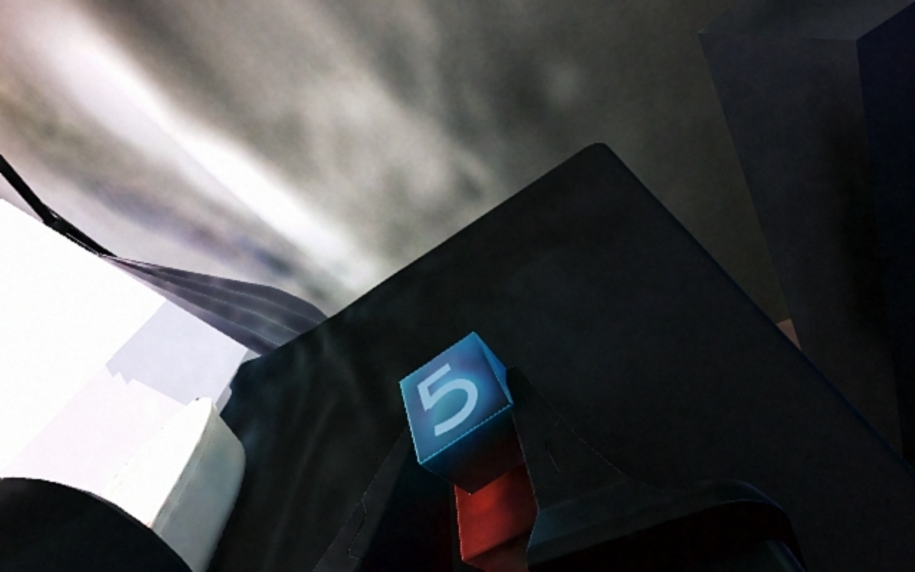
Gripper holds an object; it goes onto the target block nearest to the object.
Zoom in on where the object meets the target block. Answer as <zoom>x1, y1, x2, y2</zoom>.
<zoom>290, 182, 680, 572</zoom>
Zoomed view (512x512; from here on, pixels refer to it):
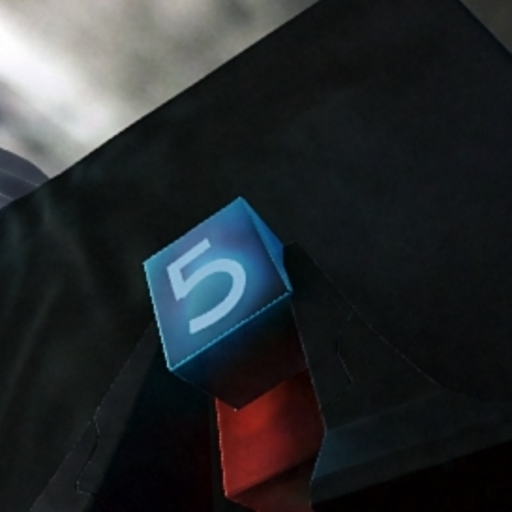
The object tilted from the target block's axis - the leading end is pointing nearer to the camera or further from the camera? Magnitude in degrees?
11° further
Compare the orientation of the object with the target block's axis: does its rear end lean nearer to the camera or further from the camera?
nearer
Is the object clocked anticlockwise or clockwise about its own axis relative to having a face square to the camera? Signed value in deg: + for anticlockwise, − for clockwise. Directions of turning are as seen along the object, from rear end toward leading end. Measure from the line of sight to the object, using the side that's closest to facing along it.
-22
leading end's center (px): (265, 326)
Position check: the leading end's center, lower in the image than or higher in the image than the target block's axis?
higher
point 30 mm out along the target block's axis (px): (184, 354)
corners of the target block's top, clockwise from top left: (211, 372), (301, 323), (336, 447), (223, 499)
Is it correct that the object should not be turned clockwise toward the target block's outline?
No
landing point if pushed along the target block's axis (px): (277, 335)
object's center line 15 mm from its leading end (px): (239, 302)
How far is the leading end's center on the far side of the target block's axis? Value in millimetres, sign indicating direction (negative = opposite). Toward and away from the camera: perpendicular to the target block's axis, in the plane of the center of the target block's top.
7
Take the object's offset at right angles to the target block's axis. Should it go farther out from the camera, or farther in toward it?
Farther in toward the camera, 7 mm.
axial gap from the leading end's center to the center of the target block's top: 5 mm
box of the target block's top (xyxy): [211, 323, 336, 499]
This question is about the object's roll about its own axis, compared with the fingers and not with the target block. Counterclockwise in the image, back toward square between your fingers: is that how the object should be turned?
No
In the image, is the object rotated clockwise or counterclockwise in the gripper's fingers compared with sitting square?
counterclockwise
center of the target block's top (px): (265, 405)
